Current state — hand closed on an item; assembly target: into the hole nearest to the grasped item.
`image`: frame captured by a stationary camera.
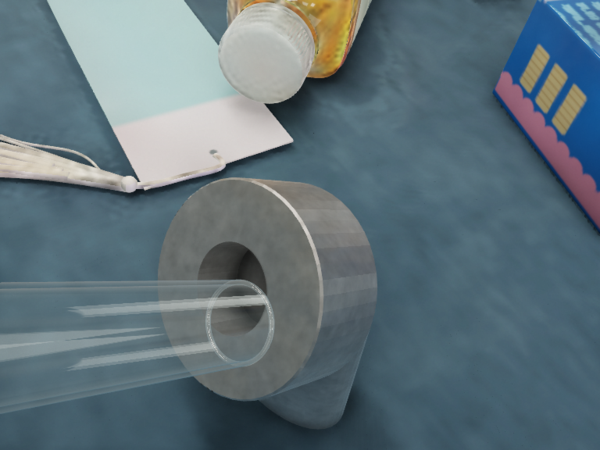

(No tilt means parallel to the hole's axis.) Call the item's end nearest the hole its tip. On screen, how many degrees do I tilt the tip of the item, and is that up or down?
3°, up

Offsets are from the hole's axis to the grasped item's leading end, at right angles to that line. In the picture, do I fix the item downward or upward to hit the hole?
Fix it upward in the picture.

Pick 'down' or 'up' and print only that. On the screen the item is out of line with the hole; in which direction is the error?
down

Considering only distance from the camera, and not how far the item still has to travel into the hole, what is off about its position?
It is too close to the camera

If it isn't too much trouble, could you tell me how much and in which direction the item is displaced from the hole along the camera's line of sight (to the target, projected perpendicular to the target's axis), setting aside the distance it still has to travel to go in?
5.1 mm toward the camera

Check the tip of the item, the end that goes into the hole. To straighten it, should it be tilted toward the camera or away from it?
Toward the camera

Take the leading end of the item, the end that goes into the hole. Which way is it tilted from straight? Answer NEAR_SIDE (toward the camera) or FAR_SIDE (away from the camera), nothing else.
FAR_SIDE

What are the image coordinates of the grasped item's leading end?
(240, 322)

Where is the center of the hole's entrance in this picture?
(230, 288)

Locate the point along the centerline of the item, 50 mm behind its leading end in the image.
(54, 341)

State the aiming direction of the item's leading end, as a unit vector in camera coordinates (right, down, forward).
[0.55, 0.07, 0.84]

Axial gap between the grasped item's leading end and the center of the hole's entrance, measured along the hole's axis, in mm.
3.6 mm

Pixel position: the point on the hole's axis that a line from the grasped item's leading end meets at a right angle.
(219, 290)

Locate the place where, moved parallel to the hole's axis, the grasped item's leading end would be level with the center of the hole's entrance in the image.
(250, 320)

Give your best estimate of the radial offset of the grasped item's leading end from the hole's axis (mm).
9.7 mm
